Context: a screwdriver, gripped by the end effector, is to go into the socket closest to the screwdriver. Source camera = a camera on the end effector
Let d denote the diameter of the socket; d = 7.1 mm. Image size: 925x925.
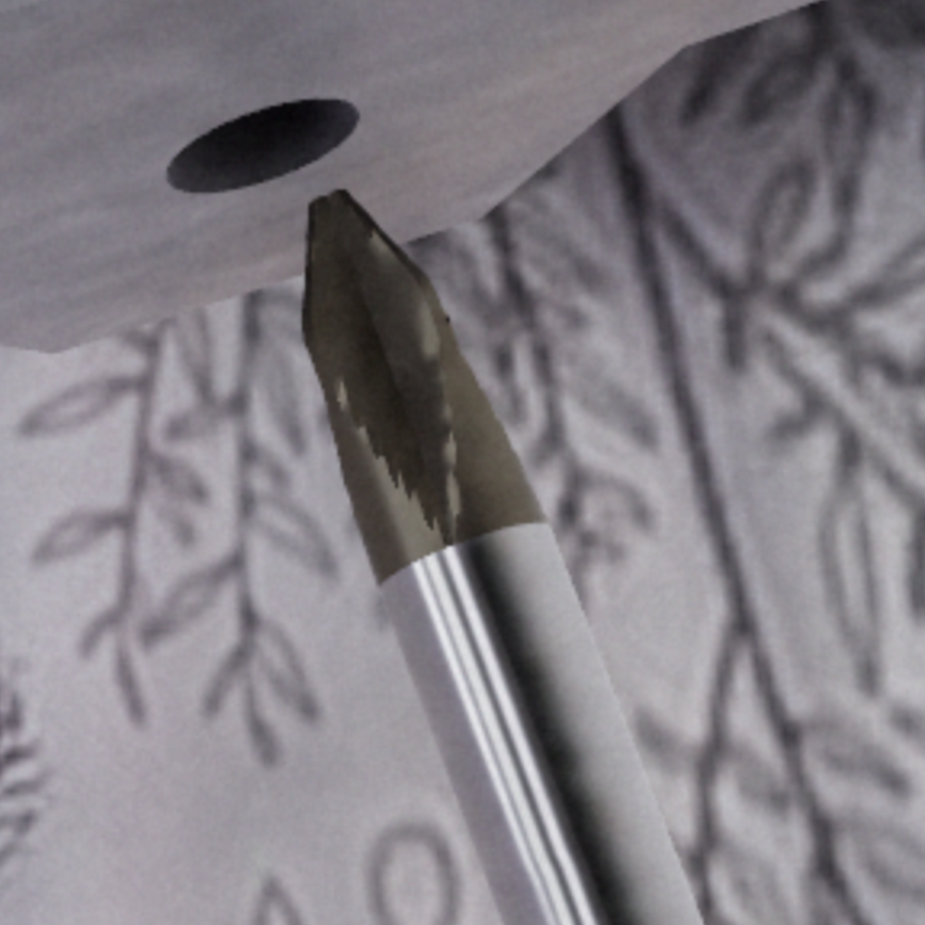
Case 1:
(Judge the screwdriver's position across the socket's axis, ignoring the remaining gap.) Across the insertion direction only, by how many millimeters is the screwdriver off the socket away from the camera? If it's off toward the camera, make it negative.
-0.7 mm

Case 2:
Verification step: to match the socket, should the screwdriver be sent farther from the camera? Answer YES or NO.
YES

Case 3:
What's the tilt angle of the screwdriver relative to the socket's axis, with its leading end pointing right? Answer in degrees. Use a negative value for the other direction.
-1

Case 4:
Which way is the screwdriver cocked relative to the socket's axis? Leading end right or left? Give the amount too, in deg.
1° left

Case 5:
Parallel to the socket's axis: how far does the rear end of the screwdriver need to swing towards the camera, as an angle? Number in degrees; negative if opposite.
+1

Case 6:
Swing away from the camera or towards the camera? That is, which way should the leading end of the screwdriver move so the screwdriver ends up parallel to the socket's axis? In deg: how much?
1° away

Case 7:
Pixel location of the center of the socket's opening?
(262, 146)

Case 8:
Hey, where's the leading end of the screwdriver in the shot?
(328, 199)

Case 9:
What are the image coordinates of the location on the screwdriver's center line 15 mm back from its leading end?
(482, 605)

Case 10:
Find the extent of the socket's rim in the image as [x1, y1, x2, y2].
[165, 98, 359, 193]

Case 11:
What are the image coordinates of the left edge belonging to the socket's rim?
(166, 181)

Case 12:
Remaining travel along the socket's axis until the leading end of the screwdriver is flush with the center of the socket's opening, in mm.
2.8 mm

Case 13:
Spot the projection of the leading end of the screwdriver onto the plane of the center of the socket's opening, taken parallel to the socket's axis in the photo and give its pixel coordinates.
(301, 125)

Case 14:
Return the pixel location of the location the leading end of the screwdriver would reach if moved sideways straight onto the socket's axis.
(289, 220)

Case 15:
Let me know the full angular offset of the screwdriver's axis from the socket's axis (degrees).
1
